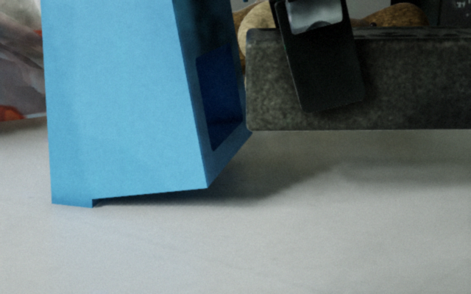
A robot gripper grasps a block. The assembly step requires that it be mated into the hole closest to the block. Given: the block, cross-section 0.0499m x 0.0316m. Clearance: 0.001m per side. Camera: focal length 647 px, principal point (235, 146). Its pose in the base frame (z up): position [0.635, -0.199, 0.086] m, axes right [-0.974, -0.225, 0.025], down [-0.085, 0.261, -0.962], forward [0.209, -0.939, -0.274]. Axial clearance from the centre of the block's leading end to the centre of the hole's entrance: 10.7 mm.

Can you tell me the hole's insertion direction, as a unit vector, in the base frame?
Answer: [0.98, 0.00, -0.20]

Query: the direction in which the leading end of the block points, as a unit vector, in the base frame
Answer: [0.98, 0.20, -0.04]

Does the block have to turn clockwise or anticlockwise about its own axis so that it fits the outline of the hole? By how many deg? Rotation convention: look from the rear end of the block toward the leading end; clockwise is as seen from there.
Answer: Clockwise, 1 degree

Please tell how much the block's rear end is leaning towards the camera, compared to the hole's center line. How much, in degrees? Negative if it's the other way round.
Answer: -13

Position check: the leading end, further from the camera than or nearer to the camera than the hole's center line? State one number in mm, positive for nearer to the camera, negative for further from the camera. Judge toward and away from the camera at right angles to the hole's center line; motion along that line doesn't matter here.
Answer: 1.4

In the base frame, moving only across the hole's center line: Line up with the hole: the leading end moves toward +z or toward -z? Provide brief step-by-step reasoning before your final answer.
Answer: Move toward the bottom of the picture ≈ 5.1 mm, along [-0.20, 0.14, -0.97]
Move further from the camera ≈ 1.4 mm, along [-0.03, -0.99, -0.13]
z: 5.1 × -0.97 + 1.4 × -0.13 = -5.1 mm
Answer: -z

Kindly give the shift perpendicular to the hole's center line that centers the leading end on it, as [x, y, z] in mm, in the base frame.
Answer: [-1.0, -0.7, -5.1]

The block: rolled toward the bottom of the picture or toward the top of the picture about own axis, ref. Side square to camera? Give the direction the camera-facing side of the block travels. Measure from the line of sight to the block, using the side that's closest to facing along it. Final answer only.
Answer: Down

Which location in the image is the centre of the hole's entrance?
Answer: (221, 93)

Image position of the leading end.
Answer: (246, 76)

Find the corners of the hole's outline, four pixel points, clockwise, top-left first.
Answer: (194, 58), (230, 42), (243, 120), (212, 153)

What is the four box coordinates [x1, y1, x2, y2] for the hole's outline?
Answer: [194, 42, 243, 153]

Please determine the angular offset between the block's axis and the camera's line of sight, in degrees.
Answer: 90 degrees

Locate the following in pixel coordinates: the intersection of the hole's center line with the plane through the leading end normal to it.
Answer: (248, 89)

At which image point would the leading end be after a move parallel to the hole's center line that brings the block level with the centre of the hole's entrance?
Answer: (219, 80)
